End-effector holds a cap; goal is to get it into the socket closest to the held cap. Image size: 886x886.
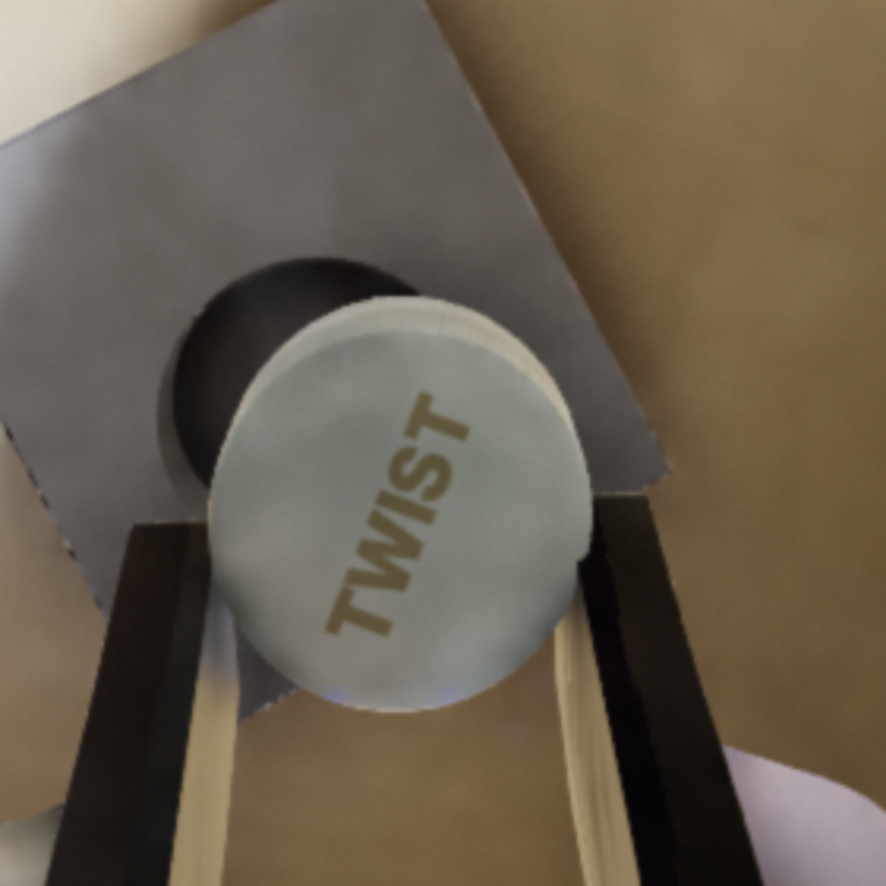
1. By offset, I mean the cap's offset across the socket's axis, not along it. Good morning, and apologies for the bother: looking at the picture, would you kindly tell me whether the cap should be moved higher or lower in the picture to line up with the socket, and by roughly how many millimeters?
Higher, by 2.0 mm

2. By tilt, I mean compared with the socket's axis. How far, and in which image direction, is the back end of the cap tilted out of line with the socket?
3° to the left

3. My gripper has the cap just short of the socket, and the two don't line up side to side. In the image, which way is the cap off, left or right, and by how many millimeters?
Right, 8.5 mm
